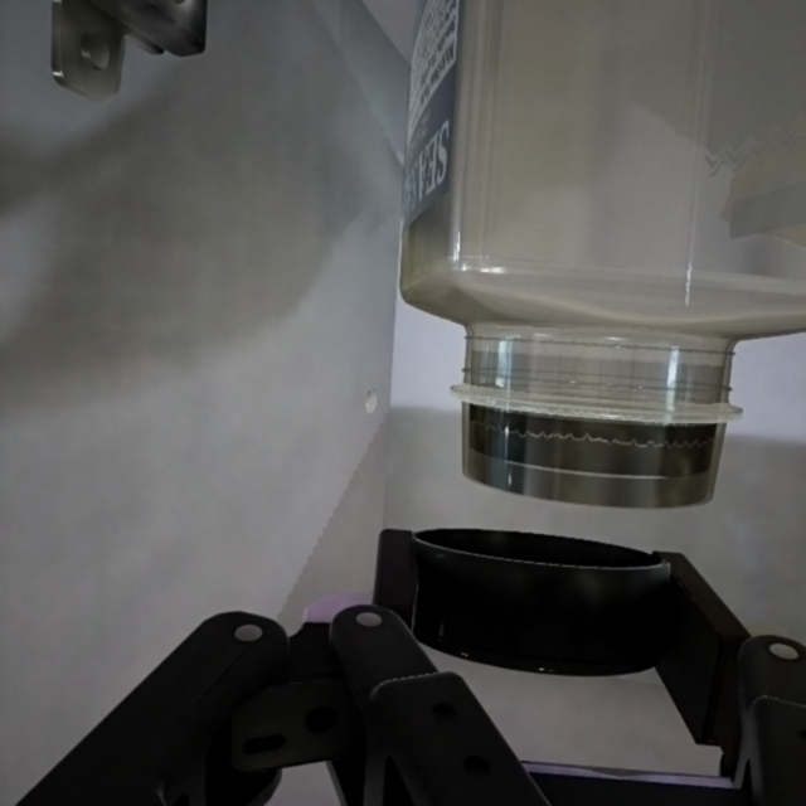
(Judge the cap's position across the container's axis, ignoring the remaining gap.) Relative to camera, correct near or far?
Near
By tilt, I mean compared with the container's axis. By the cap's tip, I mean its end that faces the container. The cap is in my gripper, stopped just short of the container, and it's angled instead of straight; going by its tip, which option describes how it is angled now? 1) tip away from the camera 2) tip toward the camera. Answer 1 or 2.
1
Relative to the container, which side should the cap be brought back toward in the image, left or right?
Right
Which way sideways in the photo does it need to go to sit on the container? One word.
right
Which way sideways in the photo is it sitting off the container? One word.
left
